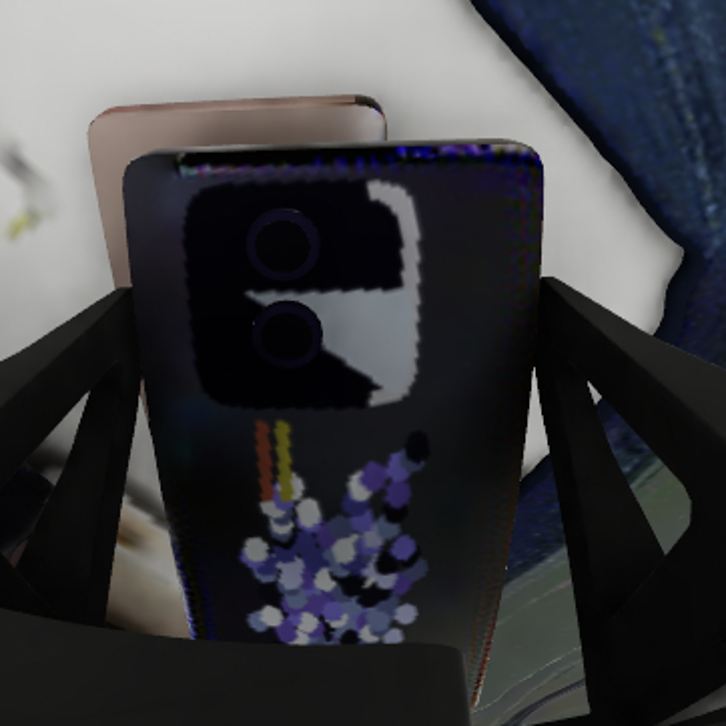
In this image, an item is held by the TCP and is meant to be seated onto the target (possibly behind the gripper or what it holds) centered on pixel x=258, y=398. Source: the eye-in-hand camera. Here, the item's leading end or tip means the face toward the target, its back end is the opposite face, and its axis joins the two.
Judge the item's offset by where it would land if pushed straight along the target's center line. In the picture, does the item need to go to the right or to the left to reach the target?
It needs to go to the left.

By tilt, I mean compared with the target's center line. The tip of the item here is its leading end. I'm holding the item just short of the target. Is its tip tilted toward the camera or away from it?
Away from the camera.

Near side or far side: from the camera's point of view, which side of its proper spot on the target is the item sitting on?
Near side

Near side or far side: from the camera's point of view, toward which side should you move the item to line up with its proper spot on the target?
Far side

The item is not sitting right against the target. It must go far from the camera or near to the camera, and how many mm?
Far from the camera, by 3 mm.
